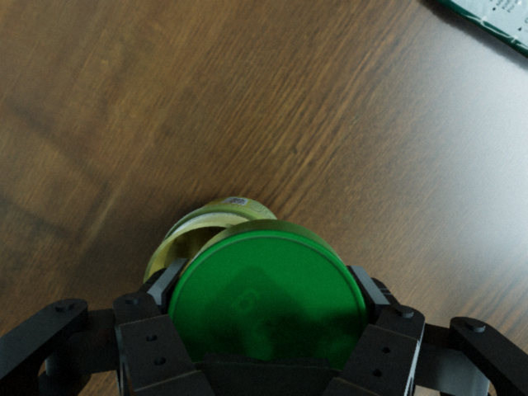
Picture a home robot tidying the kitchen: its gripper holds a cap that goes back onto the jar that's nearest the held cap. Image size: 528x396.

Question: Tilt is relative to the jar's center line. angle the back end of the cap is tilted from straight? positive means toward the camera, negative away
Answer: +4°
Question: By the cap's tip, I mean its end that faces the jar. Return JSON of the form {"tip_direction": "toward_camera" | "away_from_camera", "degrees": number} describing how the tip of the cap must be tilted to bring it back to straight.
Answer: {"tip_direction": "toward_camera", "degrees": 4}
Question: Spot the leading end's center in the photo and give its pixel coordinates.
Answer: (267, 304)
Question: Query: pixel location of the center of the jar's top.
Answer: (215, 293)
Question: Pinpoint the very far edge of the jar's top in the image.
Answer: (200, 360)
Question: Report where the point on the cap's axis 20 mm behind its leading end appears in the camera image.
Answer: (266, 327)
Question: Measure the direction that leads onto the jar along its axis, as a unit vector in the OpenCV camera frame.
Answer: [0.02, -0.12, 0.99]
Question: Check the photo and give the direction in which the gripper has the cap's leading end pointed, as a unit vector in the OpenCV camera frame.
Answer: [0.02, -0.06, 1.00]
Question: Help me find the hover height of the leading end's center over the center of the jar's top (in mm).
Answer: 7 mm
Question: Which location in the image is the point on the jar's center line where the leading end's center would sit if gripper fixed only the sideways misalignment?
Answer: (211, 301)
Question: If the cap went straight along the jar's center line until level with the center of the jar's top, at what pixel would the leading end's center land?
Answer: (267, 296)
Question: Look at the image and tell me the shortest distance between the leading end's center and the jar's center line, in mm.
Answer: 22 mm
